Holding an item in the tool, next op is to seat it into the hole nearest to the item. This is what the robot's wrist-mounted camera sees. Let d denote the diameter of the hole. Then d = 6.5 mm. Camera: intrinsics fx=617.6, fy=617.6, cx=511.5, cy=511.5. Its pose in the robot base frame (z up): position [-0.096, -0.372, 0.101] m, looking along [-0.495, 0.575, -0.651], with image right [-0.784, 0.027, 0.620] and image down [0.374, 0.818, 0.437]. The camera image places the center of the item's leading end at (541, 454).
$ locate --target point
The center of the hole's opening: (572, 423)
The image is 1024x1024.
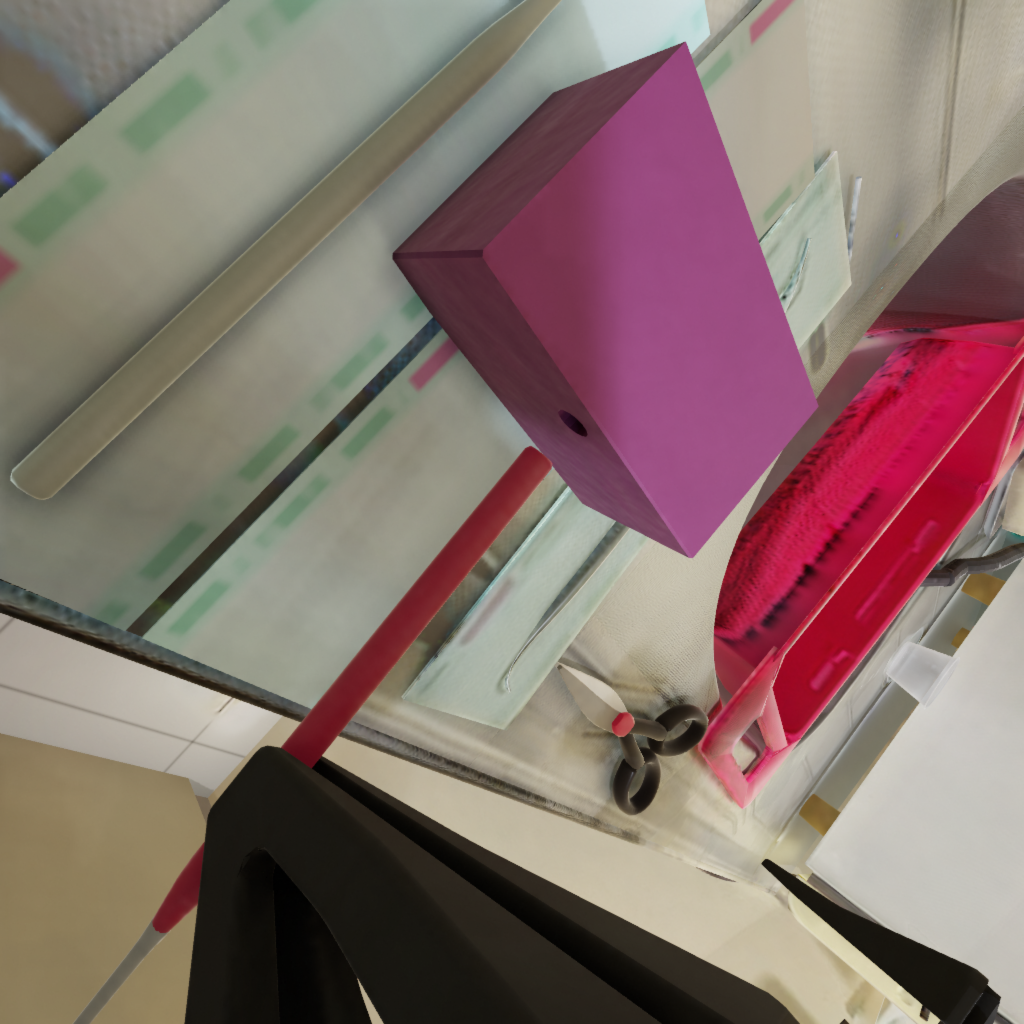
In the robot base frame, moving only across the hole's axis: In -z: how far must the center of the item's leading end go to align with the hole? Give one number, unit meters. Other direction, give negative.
0.002
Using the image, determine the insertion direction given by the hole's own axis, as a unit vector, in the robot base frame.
[-0.86, -0.51, 0.00]
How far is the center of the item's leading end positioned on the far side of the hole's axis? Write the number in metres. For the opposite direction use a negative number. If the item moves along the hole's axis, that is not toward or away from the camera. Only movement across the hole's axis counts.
-0.003
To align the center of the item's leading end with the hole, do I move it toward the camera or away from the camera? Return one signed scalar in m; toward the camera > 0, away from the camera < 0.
-0.003
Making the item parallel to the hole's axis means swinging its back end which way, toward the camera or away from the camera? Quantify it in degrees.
toward, 7 degrees
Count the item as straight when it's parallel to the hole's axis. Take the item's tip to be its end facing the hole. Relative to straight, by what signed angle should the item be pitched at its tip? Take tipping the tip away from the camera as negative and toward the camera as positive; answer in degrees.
-7°
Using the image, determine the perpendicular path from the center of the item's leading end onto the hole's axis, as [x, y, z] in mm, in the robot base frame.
[-1.3, 2.2, -1.8]
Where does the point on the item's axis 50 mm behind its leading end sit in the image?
(346, 698)
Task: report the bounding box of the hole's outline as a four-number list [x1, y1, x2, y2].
[558, 409, 587, 436]
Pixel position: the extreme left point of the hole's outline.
(558, 410)
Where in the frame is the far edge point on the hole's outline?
(568, 427)
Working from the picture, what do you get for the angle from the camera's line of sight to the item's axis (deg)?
84 degrees
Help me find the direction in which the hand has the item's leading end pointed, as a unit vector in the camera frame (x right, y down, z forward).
[0.63, -0.78, 0.00]
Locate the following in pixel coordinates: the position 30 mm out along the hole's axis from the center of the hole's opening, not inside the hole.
(452, 557)
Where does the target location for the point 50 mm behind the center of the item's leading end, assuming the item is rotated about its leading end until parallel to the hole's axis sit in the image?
(323, 697)
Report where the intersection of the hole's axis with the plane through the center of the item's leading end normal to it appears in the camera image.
(540, 459)
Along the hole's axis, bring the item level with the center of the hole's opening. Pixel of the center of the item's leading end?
(575, 417)
